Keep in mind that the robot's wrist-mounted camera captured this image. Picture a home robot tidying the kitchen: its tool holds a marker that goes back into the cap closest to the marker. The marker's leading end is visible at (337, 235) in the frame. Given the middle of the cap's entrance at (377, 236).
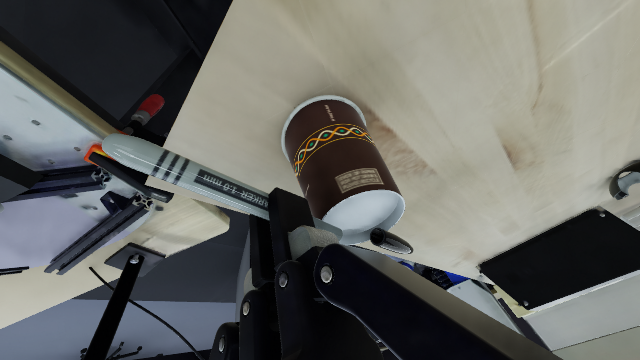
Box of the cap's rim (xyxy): [370, 229, 383, 243]
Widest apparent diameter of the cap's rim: 15 px
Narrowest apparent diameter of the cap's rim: 13 px
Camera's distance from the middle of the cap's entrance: 15.9 cm
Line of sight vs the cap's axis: 34.4 degrees
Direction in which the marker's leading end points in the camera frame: [0.72, 0.42, 0.55]
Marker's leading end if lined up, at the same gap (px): (348, 224)
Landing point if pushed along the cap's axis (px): (367, 245)

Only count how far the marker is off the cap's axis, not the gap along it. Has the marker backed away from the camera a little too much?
Yes

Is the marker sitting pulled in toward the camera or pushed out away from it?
Pushed out away from the camera, 5.6 mm.

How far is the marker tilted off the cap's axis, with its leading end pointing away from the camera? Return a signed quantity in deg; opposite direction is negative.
-2.0

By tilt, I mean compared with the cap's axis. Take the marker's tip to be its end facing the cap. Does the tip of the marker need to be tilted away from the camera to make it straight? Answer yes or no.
yes

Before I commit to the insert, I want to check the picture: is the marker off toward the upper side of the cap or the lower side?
It's off toward the lower side in the picture.

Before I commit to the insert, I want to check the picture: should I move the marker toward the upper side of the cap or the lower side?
Move it toward the upper side in the picture.

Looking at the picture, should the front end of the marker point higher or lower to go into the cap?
higher

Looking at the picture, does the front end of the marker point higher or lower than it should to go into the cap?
lower
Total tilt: 2.8 degrees
